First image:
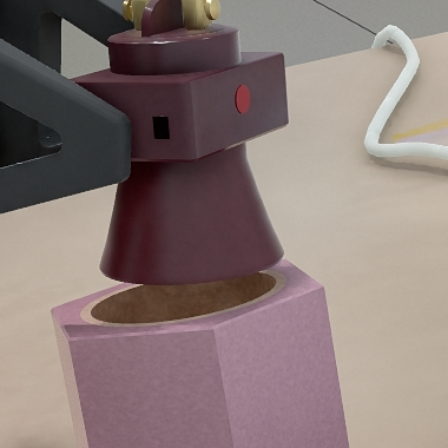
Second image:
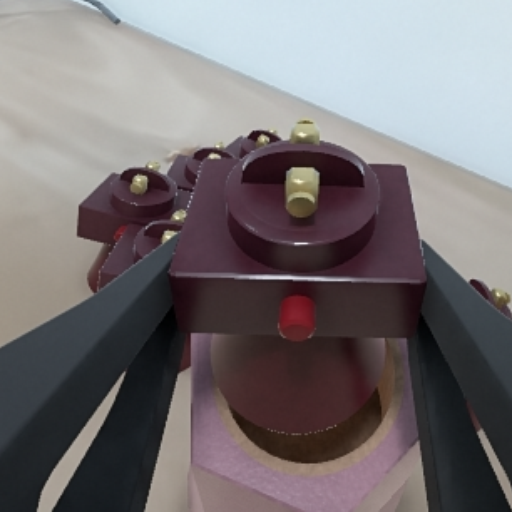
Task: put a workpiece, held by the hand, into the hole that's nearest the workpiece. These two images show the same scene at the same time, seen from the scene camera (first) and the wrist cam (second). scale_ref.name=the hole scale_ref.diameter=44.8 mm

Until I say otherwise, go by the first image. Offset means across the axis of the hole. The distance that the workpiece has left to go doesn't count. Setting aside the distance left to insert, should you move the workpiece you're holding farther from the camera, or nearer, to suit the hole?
Nearer

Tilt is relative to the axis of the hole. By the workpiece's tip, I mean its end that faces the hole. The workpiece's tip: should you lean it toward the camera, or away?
toward

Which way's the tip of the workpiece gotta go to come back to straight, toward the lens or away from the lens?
Toward

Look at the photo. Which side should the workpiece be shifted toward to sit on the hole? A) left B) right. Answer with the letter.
A

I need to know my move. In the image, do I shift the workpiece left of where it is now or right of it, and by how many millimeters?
Left of it, 3 mm

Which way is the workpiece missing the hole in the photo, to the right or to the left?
It's missing it to the right.

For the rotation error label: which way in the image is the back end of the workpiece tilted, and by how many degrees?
Right, 5°
